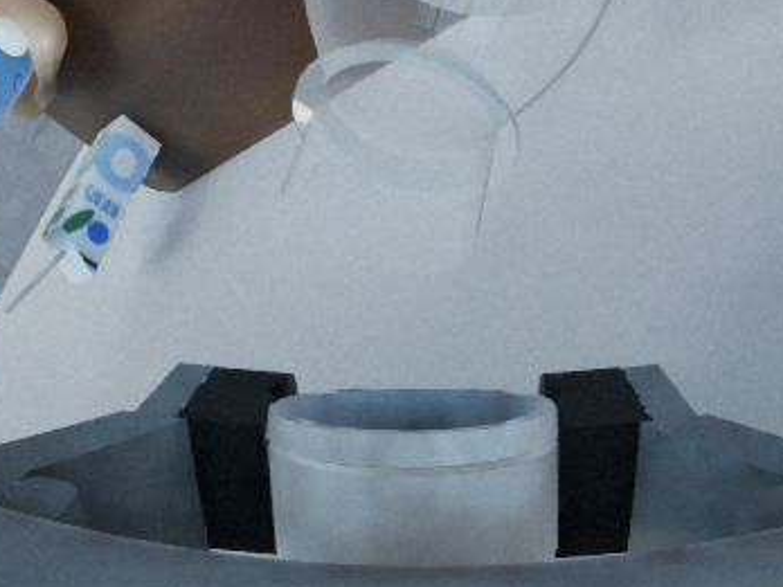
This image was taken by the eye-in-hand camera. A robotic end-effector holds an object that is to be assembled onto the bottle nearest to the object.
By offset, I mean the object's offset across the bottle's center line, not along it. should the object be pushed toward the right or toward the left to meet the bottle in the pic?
toward the left
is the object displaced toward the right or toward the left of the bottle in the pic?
toward the right
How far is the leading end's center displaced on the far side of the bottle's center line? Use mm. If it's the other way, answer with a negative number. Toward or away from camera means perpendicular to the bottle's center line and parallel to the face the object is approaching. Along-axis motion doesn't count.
-4.1
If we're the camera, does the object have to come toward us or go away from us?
away from us
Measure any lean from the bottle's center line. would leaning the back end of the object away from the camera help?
no
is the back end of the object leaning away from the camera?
yes
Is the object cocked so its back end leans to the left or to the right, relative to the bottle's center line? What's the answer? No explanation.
right
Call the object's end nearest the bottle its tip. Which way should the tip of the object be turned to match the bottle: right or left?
Right
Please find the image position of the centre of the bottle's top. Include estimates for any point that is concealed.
(401, 138)
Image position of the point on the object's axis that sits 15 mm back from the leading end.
(416, 532)
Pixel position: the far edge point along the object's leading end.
(395, 387)
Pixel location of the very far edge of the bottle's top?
(390, 198)
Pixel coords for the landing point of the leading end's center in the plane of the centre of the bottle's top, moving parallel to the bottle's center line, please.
(471, 138)
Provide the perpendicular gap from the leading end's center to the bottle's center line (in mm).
10.3 mm
